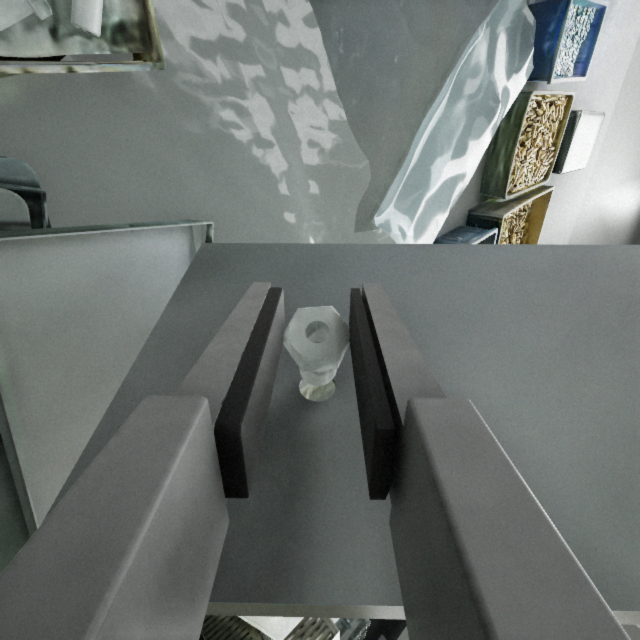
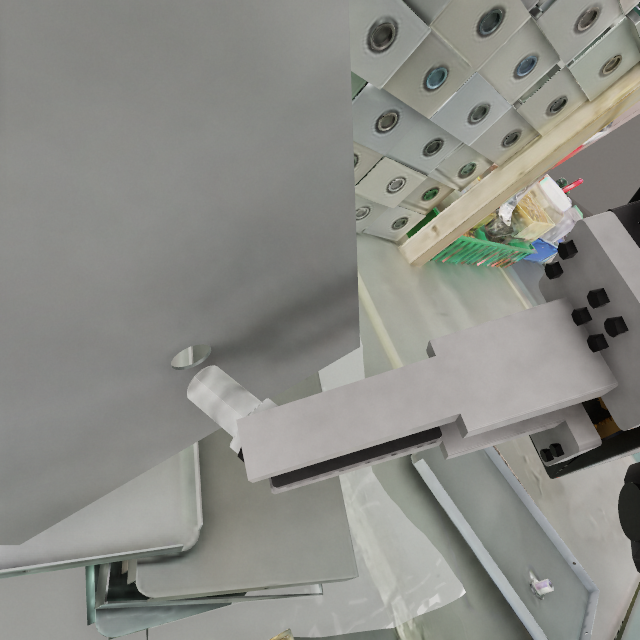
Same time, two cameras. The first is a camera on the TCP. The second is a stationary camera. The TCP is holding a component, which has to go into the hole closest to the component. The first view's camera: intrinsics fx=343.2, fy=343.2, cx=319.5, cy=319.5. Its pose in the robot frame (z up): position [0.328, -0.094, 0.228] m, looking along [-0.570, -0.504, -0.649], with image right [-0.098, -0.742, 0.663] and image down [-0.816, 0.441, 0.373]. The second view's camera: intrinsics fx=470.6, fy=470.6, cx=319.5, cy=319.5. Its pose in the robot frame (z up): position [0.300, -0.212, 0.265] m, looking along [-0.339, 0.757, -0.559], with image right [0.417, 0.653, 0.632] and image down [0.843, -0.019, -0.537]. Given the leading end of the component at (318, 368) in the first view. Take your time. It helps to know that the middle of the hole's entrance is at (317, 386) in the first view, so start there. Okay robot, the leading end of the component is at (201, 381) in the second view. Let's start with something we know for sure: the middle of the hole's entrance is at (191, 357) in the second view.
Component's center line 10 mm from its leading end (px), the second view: (228, 403)
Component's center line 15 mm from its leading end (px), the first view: (317, 348)
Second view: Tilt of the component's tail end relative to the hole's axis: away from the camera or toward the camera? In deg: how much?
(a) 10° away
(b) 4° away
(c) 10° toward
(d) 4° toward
d
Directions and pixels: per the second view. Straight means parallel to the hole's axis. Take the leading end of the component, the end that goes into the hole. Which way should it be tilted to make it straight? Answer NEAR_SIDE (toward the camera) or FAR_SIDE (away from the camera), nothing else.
NEAR_SIDE
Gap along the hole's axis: 8.0 mm
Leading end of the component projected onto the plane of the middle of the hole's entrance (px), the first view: (318, 385)
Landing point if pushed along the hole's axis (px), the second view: (189, 357)
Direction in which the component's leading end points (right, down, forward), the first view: [0.00, 0.47, 0.88]
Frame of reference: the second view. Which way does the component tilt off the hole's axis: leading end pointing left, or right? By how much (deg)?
Left, 21°
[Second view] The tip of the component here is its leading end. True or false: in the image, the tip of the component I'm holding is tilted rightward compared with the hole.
False
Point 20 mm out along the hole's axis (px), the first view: (316, 340)
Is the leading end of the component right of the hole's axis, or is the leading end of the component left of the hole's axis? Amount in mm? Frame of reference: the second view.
Left, 0.3 mm
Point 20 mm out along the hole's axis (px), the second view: (221, 419)
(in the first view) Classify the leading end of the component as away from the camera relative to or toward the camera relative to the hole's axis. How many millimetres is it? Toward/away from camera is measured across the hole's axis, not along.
Away, 0.3 mm
